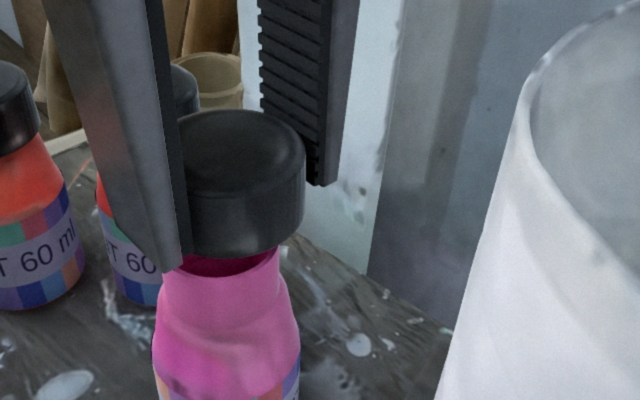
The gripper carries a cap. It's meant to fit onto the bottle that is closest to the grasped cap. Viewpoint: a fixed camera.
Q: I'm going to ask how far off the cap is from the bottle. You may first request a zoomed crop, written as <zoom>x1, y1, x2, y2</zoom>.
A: <zoom>50, 30, 340, 320</zoom>
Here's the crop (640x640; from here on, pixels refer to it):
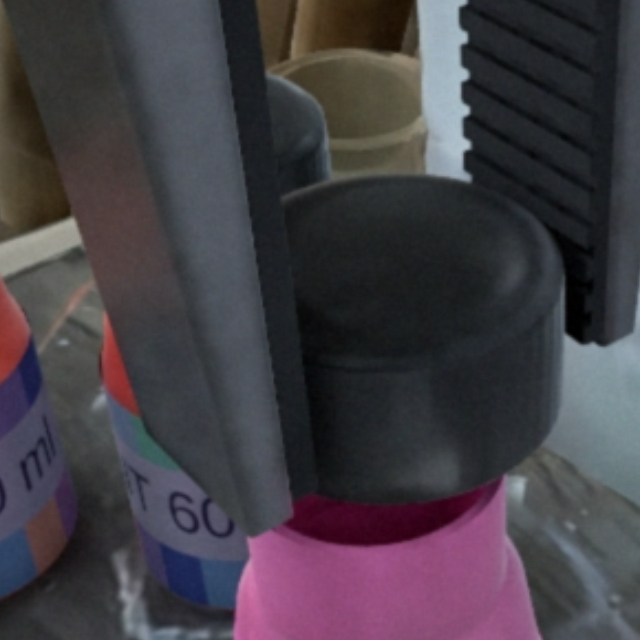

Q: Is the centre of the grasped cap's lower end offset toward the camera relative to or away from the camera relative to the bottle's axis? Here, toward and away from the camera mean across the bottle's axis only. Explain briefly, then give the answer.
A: Lower end at x=398, y=391, bottle at x=373, y=457
Gap along the axis ≈ 3.6 mm
Pushed straight on, it lands at x=399, y=416
Its miss has a component of 39.2 px away from the camera
Scale that way ≈ 6.23 px/mm
Offset = 39.2 / 6.23 = 6.3 mm
Answer: away

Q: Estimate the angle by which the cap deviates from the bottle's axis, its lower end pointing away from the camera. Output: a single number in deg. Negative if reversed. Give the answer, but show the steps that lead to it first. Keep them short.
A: If it were straight, the cap would be seen about 50° from end-on
It's seen about 51° from end-on
Its upper end leans 51 - 50 = 1° away from the camera, so its lower end points toward the camera
Answer: -1

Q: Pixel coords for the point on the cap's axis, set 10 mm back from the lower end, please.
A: x=393, y=316

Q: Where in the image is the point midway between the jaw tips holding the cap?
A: x=400, y=367

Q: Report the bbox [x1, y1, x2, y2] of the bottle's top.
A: [237, 372, 507, 556]

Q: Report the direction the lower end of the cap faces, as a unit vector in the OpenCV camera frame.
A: [-0.04, 0.78, 0.62]

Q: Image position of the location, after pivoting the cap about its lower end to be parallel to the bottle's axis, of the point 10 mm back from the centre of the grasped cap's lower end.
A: x=394, y=317
